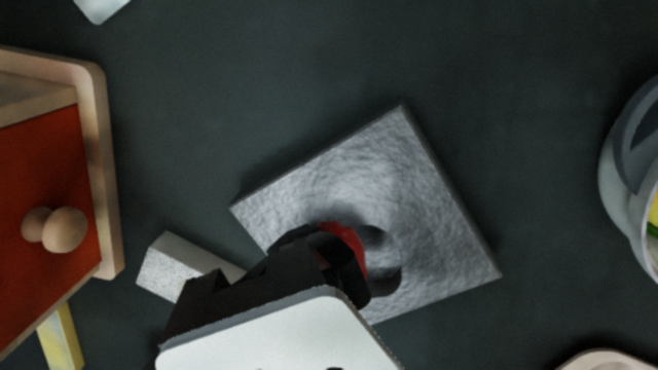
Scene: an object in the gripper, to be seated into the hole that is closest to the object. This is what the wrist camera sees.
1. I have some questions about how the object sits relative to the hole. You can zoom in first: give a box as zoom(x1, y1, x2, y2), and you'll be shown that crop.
zoom(180, 100, 450, 370)
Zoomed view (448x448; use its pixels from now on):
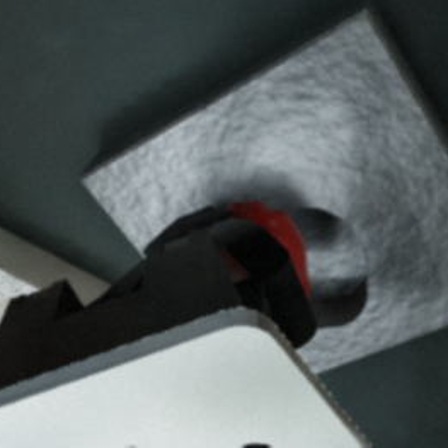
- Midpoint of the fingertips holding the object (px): (231, 273)
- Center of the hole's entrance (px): (294, 273)
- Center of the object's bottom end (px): (234, 268)
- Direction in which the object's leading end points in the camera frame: [0.02, -0.44, 0.90]
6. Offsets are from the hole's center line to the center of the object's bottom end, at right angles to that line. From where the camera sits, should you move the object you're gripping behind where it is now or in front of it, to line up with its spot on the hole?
Behind
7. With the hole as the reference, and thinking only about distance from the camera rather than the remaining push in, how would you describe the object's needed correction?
Further from the camera
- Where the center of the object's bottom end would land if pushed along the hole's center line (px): (239, 251)
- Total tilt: 7°
